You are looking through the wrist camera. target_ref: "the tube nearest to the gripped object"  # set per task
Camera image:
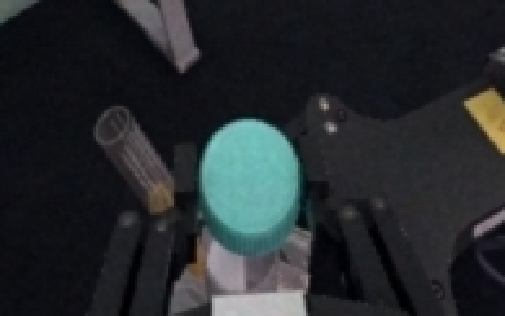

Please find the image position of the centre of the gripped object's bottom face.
(249, 190)
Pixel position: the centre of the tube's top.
(239, 242)
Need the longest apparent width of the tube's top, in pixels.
98 px
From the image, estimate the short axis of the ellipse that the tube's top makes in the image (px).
78 px
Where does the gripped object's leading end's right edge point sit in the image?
(299, 191)
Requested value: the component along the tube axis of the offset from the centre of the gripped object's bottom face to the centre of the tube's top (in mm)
29.2 mm
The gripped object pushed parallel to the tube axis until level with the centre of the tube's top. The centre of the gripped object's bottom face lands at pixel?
(249, 234)
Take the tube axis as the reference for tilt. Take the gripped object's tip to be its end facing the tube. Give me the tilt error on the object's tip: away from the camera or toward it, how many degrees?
Away from the camera, 6°
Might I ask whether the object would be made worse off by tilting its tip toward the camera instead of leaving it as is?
No
